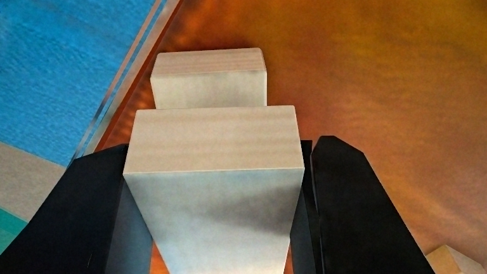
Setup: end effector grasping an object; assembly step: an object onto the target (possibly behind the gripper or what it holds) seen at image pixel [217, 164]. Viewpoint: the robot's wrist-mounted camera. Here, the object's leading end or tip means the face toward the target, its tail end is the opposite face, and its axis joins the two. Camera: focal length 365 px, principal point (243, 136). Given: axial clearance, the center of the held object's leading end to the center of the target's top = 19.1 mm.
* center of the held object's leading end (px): (224, 192)
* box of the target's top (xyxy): [147, 69, 268, 233]
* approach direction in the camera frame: [-0.06, -0.60, 0.80]
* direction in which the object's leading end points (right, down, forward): [-0.03, -0.77, 0.64]
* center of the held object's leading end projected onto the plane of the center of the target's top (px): (223, 144)
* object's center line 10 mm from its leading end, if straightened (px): (224, 224)

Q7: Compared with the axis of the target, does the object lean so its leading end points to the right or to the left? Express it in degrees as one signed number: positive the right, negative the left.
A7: 1

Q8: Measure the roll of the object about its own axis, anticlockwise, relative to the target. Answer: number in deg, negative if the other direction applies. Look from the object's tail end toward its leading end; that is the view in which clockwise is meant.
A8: -1

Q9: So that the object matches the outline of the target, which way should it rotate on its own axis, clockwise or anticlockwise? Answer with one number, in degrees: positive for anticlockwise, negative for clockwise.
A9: 1

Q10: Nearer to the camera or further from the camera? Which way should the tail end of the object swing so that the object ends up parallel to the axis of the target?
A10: nearer

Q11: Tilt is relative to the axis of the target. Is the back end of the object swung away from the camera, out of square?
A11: Yes

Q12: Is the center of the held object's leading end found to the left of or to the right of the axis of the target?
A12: right

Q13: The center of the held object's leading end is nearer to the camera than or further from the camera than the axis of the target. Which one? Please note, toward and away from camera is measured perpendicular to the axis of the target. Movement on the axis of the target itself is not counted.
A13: nearer

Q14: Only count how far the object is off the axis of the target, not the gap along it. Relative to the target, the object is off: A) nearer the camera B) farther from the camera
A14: A
